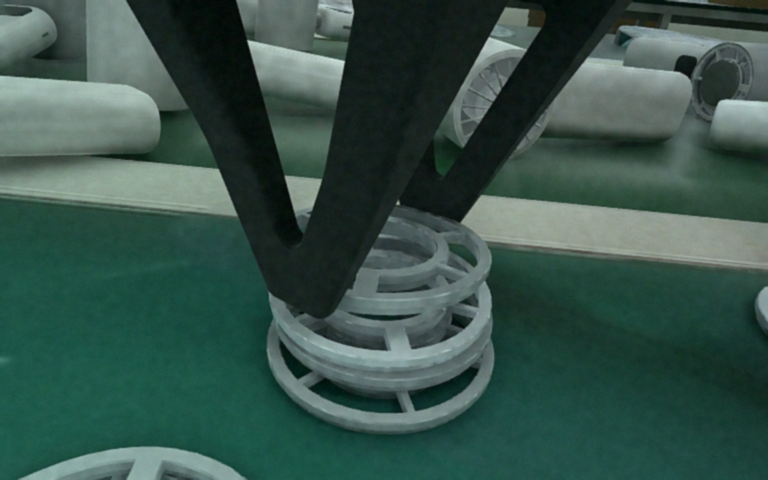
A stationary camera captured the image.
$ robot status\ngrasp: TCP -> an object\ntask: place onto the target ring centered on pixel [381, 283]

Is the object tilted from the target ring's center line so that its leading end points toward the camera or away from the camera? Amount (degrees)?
4° toward
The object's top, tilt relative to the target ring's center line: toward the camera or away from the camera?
Away
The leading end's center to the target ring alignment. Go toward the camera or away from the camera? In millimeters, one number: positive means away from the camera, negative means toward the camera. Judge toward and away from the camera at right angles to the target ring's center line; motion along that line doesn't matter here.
-1.5
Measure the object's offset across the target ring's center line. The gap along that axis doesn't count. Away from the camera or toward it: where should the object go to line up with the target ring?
Toward it
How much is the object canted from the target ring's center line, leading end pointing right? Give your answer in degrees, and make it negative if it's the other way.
1
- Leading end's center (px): [376, 258]
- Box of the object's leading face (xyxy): [266, 217, 484, 316]
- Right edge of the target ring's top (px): [492, 293]
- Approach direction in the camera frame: [-0.08, 0.88, 0.48]
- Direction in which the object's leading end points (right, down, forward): [-0.07, 0.91, 0.41]
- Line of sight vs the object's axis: 64°
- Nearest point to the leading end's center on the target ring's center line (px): [383, 262]
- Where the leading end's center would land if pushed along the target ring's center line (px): [374, 279]
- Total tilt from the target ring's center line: 4°
